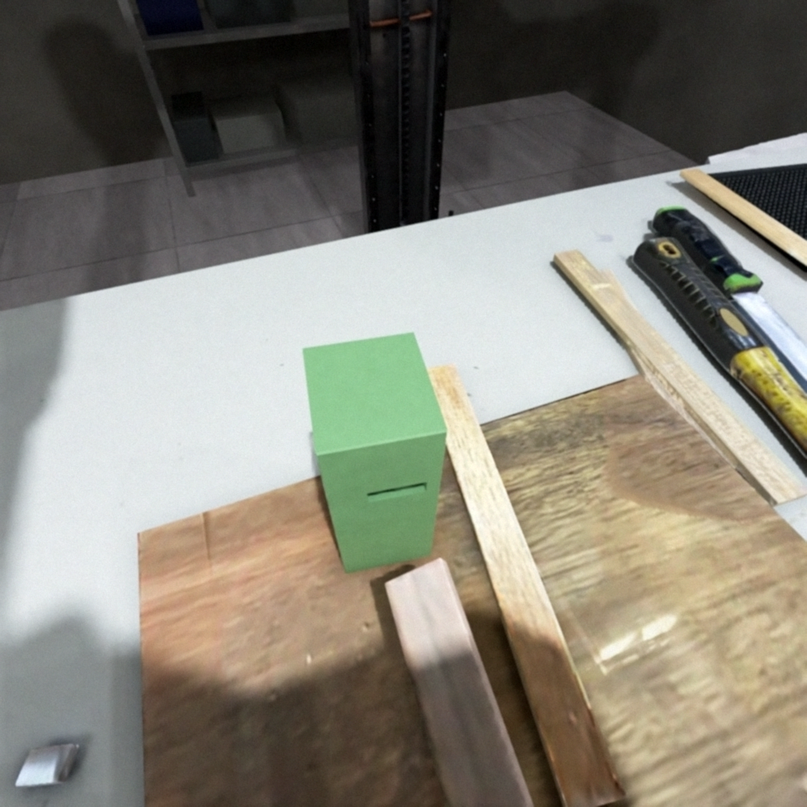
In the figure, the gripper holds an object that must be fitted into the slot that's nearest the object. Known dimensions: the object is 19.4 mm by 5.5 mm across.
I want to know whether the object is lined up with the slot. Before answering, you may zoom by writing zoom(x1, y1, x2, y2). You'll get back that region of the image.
zoom(220, 307, 720, 807)
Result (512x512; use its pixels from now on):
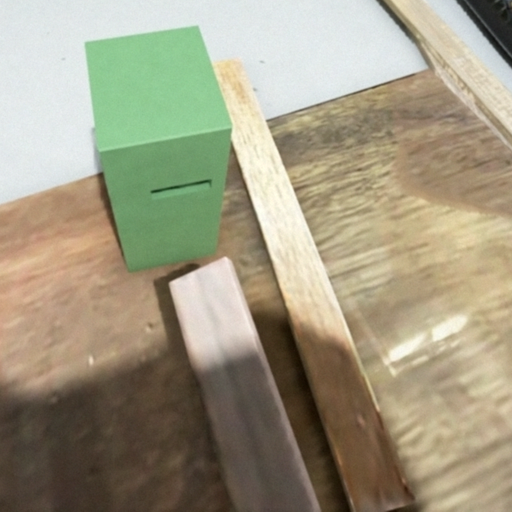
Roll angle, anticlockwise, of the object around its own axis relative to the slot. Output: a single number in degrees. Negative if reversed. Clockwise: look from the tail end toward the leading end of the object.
+25.0
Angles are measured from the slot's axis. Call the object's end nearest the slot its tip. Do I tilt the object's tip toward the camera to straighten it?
No.
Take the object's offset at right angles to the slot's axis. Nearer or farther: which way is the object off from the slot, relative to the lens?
Farther
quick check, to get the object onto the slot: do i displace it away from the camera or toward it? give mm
toward the camera, 3 mm
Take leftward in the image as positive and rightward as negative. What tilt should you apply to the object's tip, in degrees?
-4.1°
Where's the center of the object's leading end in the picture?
(199, 270)
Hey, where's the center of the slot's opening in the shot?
(181, 189)
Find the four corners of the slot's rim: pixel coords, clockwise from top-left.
(150, 190), (211, 178), (211, 188), (151, 200)
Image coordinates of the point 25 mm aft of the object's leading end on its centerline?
(227, 360)
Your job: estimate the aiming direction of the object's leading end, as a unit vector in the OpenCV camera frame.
[-0.29, -0.76, 0.59]
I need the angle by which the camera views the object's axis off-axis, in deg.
73.0
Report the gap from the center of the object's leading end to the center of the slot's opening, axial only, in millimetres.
26
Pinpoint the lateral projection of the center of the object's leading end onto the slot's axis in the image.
(200, 267)
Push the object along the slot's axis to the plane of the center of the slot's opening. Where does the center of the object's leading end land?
(181, 194)
